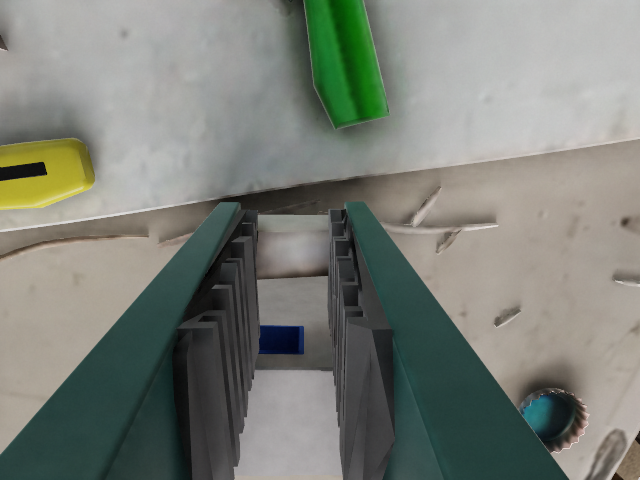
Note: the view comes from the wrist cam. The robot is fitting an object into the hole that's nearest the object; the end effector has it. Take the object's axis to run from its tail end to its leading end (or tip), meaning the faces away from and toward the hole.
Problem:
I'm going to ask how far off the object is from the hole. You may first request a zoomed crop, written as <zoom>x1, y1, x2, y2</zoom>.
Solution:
<zoom>140, 90, 460, 410</zoom>
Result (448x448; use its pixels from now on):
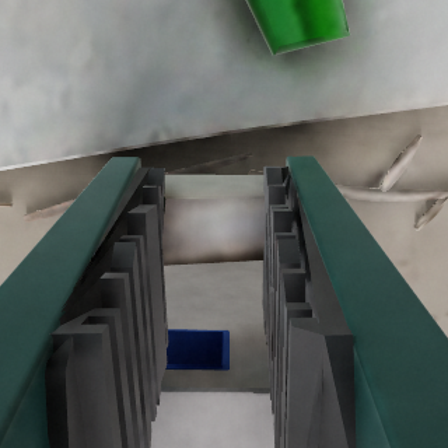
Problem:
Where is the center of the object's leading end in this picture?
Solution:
(217, 247)
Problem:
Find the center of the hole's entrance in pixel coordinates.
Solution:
(161, 347)
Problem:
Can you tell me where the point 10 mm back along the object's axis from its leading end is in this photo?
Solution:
(217, 185)
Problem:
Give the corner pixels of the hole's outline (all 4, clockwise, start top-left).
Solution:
(106, 329), (223, 331), (223, 368), (88, 366)
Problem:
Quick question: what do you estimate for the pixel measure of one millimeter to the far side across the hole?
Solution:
2.9
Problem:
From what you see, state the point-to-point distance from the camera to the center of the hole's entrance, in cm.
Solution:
9.2 cm
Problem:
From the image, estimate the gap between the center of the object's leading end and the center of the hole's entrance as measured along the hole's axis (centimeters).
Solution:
1.70
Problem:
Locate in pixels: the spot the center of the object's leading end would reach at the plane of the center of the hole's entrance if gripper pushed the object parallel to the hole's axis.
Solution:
(214, 350)
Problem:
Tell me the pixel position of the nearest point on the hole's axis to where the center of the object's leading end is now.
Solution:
(161, 245)
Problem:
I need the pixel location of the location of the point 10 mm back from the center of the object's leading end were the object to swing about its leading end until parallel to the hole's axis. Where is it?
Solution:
(218, 183)
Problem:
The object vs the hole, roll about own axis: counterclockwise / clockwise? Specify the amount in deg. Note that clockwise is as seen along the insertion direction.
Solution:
8 degrees counterclockwise
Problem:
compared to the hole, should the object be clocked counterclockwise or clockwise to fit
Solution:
clockwise
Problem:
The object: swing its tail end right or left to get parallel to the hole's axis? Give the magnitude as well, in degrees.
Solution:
1 degree right
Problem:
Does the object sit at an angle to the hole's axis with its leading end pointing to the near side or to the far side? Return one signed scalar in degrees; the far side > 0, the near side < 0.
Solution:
8
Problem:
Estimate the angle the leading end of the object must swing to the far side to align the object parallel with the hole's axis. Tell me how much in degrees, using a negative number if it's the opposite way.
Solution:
-8
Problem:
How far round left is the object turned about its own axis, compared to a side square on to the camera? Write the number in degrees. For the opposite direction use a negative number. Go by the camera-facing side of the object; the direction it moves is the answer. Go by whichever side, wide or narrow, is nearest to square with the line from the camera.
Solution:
-7
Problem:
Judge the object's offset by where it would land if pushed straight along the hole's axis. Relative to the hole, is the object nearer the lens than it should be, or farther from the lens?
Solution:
Nearer
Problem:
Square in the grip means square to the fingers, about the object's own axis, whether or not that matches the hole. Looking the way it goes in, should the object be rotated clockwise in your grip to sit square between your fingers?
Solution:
Yes
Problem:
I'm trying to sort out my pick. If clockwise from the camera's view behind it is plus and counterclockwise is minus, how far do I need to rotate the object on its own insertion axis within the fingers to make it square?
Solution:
8°
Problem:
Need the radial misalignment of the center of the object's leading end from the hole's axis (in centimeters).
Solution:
0.86
